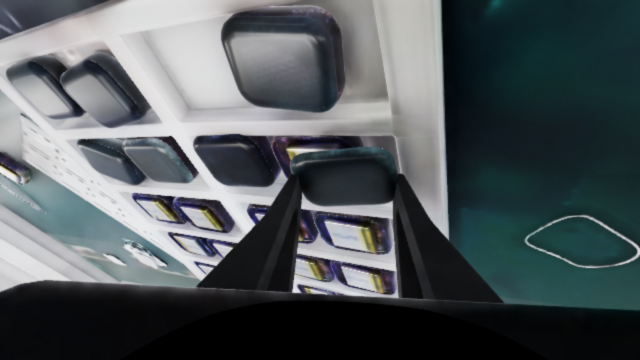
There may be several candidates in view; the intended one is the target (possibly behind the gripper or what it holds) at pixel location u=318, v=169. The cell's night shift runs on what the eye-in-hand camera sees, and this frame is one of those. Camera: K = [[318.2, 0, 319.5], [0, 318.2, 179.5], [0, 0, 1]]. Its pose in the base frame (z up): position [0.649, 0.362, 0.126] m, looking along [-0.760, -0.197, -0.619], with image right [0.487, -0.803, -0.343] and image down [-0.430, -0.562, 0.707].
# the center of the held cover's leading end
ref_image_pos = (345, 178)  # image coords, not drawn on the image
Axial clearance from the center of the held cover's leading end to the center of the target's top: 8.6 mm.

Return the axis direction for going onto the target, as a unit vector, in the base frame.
[0.00, 0.00, -1.00]

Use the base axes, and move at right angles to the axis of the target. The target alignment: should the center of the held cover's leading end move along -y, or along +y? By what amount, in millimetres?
+y, 9.7 mm

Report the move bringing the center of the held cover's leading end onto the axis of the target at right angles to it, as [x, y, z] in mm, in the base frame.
[-15.5, 9.7, 0.0]

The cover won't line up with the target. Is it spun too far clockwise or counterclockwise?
It's spun 3° too far clockwise.

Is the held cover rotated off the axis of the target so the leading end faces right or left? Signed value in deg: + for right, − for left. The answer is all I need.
-13

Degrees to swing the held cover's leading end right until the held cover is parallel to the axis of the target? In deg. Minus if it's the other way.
13

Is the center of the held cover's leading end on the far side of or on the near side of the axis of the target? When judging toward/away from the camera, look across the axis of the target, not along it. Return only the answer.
Near side

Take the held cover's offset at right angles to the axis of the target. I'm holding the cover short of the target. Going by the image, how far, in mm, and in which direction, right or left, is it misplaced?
13.7 mm, right

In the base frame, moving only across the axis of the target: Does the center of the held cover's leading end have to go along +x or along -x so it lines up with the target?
-x

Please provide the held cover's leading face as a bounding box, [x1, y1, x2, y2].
[283, 143, 401, 204]

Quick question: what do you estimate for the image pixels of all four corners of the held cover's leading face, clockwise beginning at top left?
(283, 154), (393, 143), (401, 200), (309, 204)

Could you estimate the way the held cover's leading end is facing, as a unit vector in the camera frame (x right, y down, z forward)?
[0.13, -0.79, 0.60]

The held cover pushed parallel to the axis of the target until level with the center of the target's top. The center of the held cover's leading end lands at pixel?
(350, 165)
